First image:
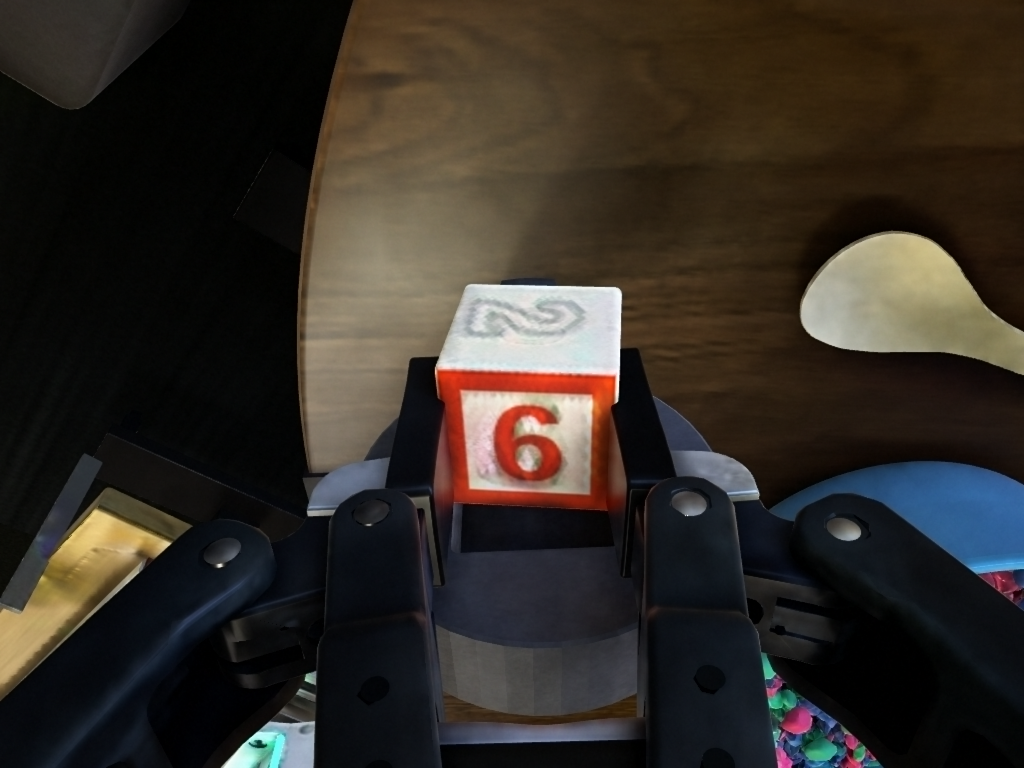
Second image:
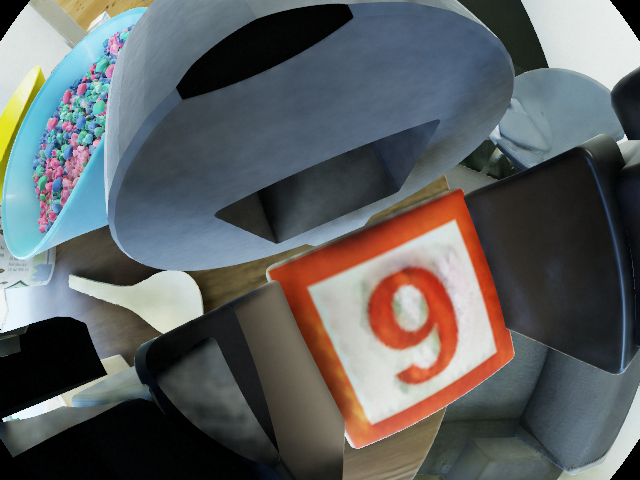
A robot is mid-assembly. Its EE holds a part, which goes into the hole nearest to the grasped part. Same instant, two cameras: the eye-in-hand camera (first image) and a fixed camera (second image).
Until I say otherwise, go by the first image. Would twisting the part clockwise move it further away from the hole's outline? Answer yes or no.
Yes
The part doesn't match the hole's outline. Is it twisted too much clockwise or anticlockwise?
clockwise
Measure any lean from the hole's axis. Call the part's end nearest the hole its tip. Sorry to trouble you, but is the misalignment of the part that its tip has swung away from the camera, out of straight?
No
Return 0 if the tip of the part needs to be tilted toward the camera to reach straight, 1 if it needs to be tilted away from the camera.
1
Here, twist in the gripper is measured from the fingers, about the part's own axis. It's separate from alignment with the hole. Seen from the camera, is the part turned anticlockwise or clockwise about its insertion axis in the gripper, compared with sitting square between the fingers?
Clockwise
